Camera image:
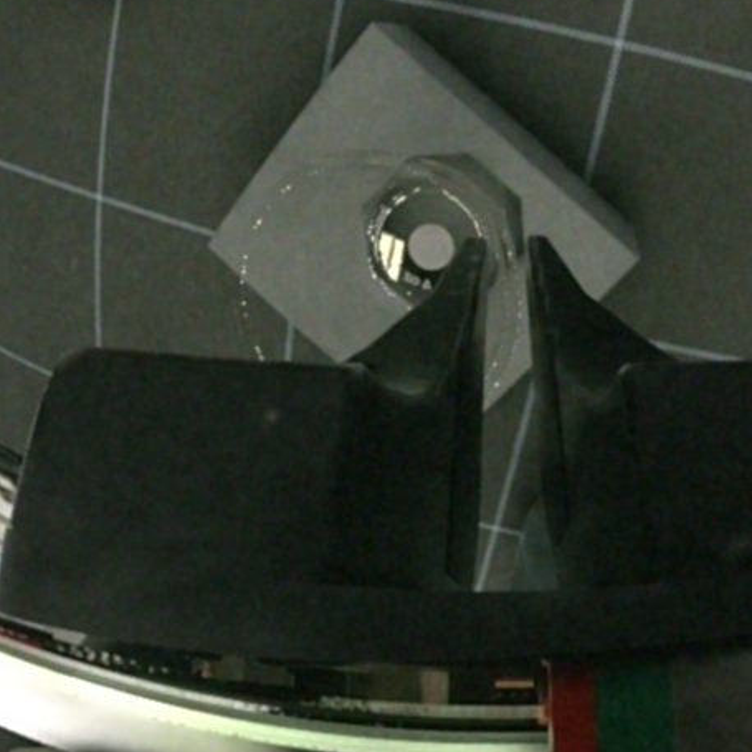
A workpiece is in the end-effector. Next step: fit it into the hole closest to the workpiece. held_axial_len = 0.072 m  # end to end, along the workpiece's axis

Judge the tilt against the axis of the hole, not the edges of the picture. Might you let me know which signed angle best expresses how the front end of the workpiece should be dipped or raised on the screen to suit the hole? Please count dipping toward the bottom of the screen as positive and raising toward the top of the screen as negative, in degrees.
-7°

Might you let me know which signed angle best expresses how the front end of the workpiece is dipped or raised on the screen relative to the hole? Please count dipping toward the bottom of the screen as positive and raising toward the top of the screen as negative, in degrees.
+7°

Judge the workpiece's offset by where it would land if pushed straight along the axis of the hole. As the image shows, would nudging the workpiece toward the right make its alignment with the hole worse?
No

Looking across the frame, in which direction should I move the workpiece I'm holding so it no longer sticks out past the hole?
To the right.

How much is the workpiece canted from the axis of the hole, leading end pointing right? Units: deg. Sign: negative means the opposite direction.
-1

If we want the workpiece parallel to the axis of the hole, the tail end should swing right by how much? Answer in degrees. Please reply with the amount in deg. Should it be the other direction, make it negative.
-1
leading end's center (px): (435, 243)
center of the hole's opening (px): (442, 234)
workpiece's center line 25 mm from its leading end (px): (417, 259)
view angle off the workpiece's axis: 15°
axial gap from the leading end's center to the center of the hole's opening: 5.9 mm
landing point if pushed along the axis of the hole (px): (439, 238)
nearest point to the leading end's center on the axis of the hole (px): (438, 240)
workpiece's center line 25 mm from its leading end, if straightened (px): (416, 269)
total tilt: 7°
